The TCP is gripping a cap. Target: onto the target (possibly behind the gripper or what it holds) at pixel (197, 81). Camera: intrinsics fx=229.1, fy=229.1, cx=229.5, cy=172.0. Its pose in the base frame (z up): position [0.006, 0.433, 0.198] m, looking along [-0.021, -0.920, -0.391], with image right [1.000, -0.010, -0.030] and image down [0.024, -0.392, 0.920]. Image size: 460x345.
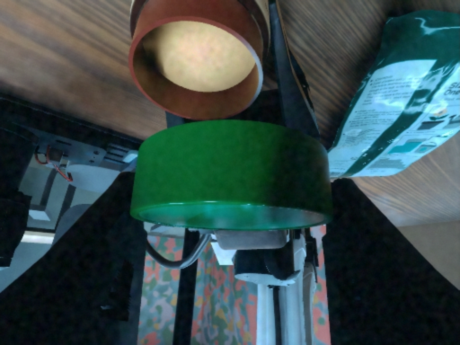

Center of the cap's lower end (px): [232, 167]
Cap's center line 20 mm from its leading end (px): [231, 220]
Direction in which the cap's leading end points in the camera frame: [0.02, -0.94, 0.33]
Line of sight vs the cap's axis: 70°
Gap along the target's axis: 43 mm
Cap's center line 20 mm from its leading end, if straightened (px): [230, 220]
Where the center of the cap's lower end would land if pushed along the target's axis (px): [234, 81]
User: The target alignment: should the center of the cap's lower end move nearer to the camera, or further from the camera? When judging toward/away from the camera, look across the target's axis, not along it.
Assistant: Further
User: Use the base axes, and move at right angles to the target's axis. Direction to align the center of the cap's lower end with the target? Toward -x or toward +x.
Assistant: -x
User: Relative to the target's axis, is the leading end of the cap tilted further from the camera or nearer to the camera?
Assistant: Nearer
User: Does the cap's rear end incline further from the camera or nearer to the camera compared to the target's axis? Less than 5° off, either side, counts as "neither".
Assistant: neither
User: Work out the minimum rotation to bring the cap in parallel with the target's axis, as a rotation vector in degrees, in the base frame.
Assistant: [-4, 0, 0]
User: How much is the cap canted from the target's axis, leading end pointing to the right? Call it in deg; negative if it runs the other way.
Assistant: -1
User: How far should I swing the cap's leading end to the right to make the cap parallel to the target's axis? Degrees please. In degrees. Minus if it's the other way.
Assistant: 1
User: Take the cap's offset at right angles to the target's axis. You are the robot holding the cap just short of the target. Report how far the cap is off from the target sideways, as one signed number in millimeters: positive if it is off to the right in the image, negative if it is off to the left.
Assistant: +17 mm
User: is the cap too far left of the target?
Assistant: no
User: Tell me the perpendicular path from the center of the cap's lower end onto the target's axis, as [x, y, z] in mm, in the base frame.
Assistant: [-16.9, -0.3, 0.0]
